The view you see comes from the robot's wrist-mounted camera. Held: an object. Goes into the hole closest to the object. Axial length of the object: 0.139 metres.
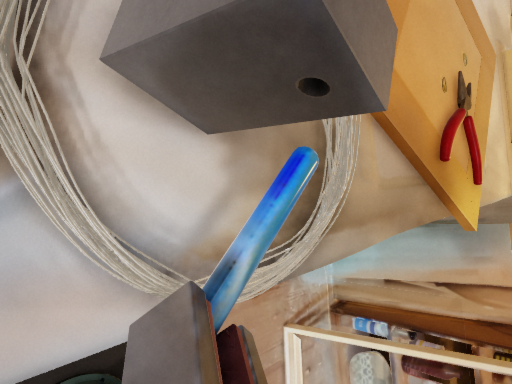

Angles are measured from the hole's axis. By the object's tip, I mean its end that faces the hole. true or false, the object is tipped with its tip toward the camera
false
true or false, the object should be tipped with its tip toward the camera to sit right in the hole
true
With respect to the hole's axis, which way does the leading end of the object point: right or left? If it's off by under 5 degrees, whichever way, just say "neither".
Right
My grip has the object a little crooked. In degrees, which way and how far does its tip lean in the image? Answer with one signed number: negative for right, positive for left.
-18°
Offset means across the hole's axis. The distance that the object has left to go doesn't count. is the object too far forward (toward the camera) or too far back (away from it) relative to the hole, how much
too far forward, 1.6 mm
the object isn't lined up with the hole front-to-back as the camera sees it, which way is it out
forward, toward the camera
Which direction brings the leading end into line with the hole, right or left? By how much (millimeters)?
2.6 mm left
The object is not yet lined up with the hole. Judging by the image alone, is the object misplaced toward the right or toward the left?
Toward the right
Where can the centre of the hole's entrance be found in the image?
(313, 87)
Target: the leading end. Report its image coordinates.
(309, 153)
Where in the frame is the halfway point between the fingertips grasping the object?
(194, 331)
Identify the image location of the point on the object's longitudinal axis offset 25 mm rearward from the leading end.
(271, 212)
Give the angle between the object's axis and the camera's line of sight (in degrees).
52
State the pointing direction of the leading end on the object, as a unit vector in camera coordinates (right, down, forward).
[0.50, -0.73, 0.47]
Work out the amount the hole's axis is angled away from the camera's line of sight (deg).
57
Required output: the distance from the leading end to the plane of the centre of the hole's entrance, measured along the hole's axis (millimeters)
25.0
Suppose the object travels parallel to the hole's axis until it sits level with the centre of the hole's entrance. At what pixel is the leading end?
(321, 85)
